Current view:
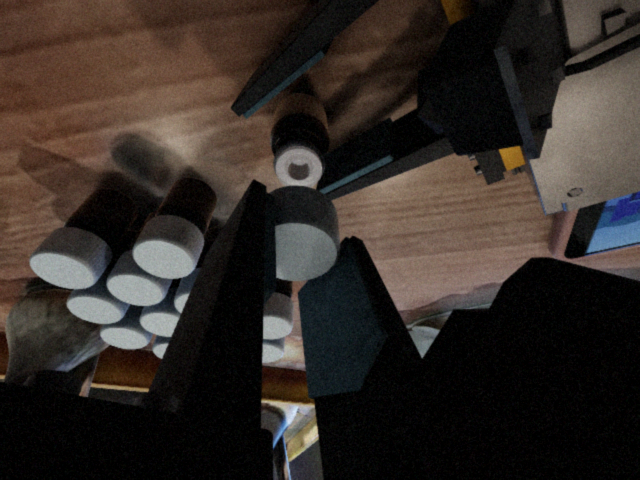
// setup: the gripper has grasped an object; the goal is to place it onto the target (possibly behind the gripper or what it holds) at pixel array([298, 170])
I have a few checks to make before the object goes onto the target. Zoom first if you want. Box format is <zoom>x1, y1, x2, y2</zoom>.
<zoom>220, 140, 410, 330</zoom>
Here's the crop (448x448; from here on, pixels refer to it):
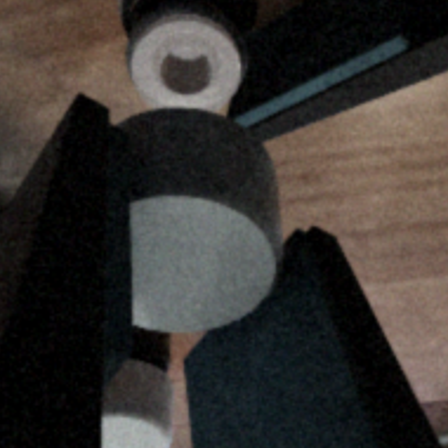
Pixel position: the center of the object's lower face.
x=181, y=188
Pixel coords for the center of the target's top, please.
x=186, y=72
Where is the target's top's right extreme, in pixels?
x=241, y=74
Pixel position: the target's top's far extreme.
x=184, y=119
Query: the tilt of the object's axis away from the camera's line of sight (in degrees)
40
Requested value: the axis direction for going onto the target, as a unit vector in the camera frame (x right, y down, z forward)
[-0.03, -0.68, 0.74]
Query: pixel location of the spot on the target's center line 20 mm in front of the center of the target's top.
x=183, y=148
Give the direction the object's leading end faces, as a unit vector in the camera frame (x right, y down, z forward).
[-0.03, -0.69, 0.72]
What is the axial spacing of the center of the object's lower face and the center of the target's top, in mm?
20
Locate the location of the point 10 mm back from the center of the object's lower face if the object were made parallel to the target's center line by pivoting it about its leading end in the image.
x=179, y=236
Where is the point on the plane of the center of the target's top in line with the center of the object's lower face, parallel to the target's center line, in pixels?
x=183, y=111
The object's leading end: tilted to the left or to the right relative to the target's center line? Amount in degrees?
0 deg
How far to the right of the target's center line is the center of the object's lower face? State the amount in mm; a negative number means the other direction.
0
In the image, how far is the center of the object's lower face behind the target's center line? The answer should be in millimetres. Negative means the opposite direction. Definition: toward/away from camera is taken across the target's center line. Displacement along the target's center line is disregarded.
+7
